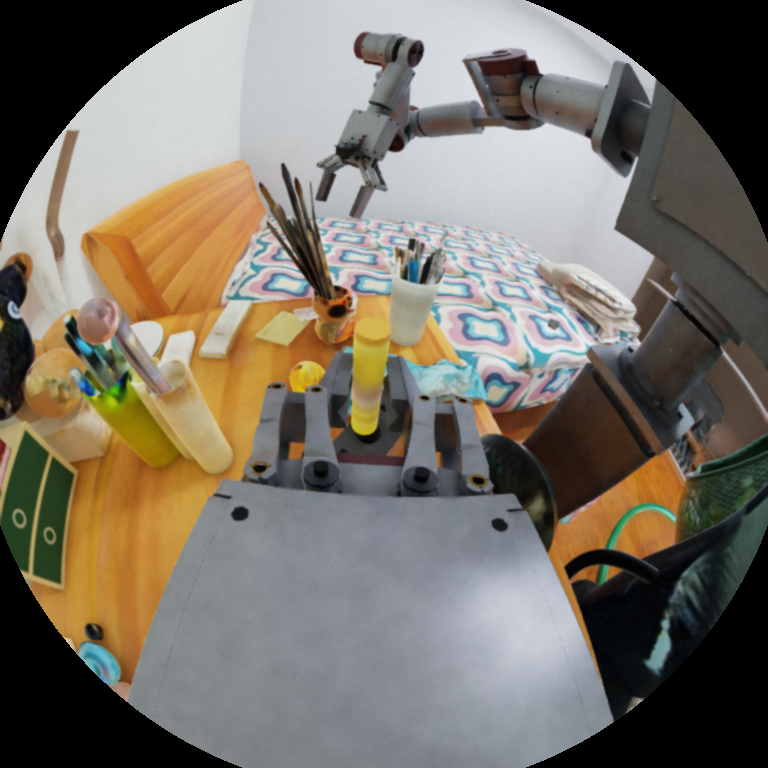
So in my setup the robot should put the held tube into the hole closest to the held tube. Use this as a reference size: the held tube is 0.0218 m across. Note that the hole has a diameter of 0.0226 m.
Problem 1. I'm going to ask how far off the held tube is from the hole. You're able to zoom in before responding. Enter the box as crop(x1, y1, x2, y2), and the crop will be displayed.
crop(280, 350, 410, 480)
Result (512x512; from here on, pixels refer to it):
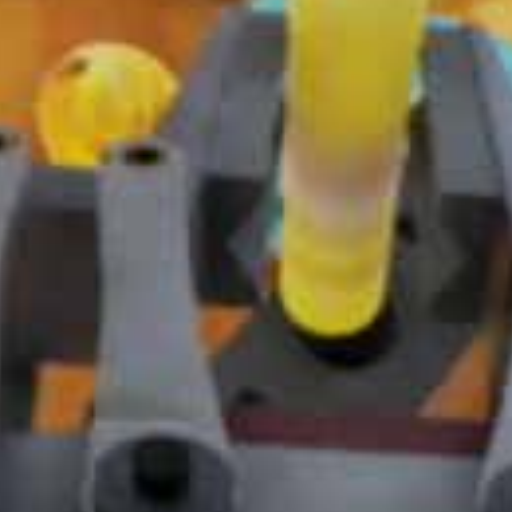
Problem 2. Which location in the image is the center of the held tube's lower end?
(332, 293)
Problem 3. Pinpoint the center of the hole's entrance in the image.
(347, 325)
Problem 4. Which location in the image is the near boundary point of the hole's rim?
(341, 368)
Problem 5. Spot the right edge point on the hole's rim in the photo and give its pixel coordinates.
(398, 332)
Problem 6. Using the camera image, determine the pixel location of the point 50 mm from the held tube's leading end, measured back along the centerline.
(344, 144)
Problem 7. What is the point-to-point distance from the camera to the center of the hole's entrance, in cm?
24.9 cm
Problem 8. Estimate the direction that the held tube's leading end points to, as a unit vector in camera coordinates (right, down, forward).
[-0.10, 0.66, 0.74]
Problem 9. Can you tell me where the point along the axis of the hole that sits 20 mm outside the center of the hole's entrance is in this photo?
(355, 273)
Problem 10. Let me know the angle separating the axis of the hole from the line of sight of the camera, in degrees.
32.9°
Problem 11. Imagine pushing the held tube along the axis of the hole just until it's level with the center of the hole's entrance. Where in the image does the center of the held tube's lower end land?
(329, 312)
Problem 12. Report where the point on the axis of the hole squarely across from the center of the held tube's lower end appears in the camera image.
(350, 305)
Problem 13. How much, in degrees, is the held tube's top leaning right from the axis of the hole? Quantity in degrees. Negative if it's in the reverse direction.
-1.4
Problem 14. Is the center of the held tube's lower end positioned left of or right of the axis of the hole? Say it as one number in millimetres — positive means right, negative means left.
-4.3
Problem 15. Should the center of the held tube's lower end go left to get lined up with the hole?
no
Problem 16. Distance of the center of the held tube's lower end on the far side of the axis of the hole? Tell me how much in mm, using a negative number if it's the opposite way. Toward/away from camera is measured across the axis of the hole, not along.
2.6
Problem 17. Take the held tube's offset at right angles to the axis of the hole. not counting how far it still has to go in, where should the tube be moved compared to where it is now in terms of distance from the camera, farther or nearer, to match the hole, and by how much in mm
nearer, 2.6 mm
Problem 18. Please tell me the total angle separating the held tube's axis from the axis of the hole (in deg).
1.8°
